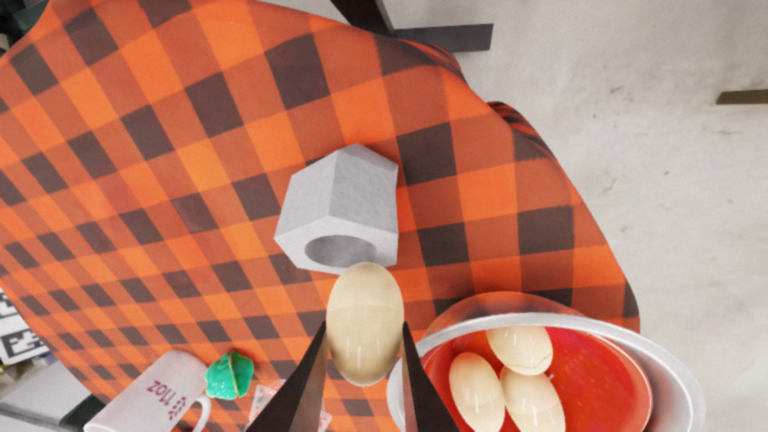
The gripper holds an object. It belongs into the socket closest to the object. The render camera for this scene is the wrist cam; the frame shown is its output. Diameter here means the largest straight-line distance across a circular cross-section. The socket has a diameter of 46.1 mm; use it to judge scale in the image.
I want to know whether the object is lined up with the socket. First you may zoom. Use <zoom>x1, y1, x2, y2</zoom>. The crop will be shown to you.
<zoom>280, 192, 520, 432</zoom>
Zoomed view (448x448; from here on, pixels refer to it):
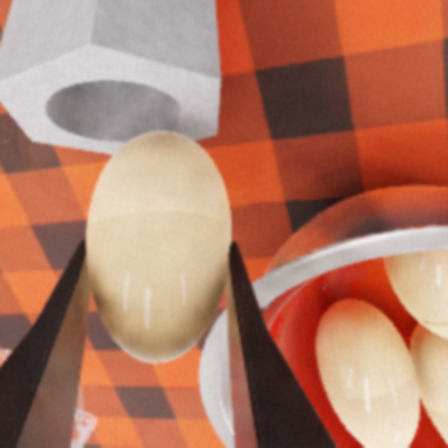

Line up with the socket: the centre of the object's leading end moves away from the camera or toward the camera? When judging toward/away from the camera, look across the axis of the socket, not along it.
toward

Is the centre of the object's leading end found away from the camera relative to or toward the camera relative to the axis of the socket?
away

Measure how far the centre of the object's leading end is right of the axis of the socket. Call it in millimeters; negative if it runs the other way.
16.3

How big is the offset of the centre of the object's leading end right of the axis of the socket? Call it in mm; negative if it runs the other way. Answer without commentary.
16.3

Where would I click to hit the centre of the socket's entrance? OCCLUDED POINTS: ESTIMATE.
[115, 114]

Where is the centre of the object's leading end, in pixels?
[161, 135]

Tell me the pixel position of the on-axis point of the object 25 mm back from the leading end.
[160, 208]

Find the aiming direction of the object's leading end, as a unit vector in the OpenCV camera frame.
[-0.03, -0.82, 0.57]

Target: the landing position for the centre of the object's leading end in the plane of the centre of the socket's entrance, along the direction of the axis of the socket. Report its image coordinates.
[161, 125]

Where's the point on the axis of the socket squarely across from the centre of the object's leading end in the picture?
[114, 124]

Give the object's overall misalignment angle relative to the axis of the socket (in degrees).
1
